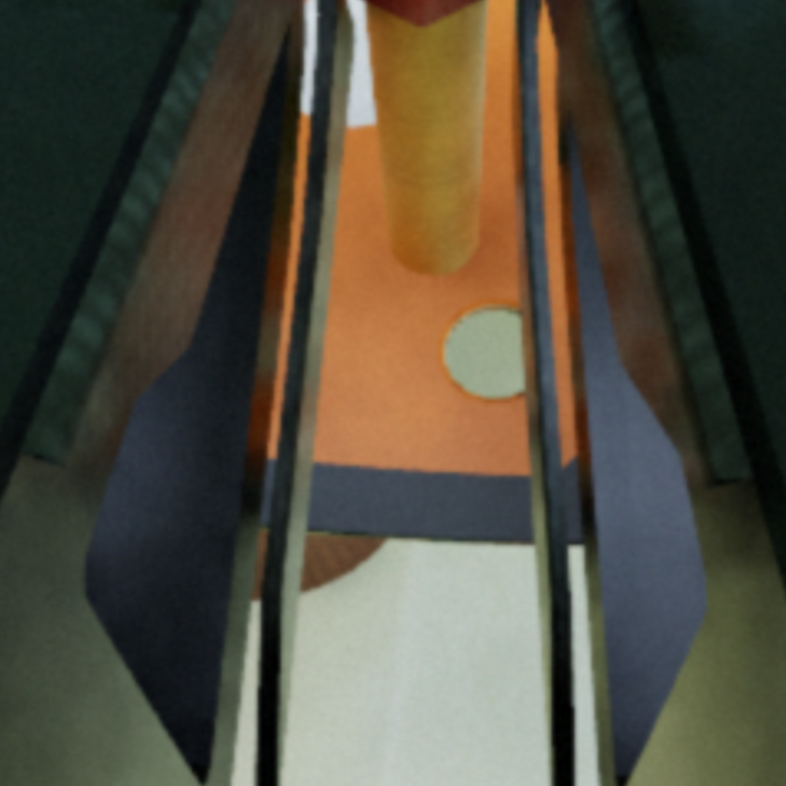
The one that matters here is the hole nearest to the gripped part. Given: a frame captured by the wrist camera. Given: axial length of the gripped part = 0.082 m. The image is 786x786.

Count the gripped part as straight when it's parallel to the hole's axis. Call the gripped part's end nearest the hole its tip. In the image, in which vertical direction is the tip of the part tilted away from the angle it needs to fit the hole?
Down

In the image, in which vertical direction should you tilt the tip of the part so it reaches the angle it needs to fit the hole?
Up

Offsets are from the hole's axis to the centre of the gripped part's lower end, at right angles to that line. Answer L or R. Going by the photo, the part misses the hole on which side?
L

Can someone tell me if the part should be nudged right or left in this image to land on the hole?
It should be nudged right.

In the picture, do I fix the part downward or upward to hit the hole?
Fix it downward in the picture.

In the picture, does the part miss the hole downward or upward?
It misses upward in the picture.

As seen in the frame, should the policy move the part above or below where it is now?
Below
